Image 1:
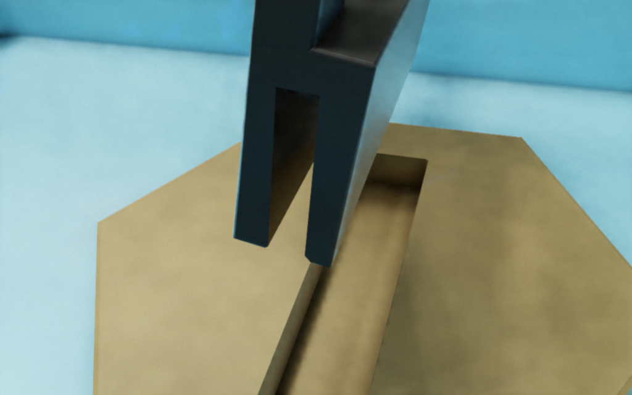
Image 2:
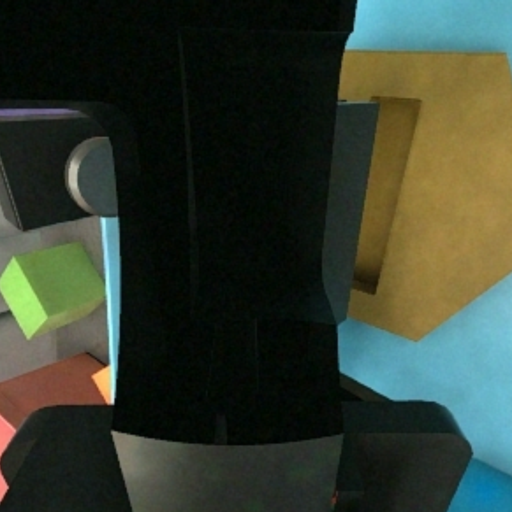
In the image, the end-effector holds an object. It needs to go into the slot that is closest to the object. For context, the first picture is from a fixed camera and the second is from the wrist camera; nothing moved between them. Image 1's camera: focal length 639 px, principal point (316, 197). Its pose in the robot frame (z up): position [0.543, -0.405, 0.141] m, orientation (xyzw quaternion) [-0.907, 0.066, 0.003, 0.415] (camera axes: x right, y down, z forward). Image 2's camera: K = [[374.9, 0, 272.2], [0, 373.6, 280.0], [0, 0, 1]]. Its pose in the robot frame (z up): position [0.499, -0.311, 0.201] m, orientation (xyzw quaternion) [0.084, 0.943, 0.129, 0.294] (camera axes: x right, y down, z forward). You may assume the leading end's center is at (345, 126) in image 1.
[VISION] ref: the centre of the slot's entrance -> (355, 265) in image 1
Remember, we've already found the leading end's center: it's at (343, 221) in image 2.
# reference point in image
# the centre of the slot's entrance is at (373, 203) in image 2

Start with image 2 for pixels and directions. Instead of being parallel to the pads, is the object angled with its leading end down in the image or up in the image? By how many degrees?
0°

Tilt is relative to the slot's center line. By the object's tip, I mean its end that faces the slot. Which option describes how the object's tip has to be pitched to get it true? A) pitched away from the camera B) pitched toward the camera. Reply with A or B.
A

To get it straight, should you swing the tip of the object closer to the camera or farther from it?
farther
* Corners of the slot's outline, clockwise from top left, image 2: (371, 95), (422, 99), (375, 295), (335, 283)

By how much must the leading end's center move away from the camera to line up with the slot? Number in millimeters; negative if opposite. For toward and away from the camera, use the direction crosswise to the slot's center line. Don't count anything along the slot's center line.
0.4

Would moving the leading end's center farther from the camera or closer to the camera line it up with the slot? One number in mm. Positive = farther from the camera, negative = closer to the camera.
0.4

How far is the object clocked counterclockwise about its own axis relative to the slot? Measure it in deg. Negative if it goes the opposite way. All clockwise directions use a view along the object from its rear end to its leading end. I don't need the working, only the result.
0
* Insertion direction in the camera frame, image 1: [0.06, 0.75, 0.66]
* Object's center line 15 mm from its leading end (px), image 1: (359, 58)
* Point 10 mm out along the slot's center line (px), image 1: (354, 235)
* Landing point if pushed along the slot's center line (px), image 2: (375, 207)
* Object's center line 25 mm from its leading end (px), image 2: (302, 238)

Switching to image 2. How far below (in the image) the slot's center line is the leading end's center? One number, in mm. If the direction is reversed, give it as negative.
2.2

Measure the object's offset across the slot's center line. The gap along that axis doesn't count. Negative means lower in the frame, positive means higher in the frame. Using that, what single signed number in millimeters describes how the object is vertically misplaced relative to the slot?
-2.2 mm
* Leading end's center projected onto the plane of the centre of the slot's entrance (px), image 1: (350, 259)
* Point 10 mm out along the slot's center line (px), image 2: (366, 206)

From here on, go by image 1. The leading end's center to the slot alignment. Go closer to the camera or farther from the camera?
Closer

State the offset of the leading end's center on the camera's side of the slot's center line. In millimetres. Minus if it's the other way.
-2.0
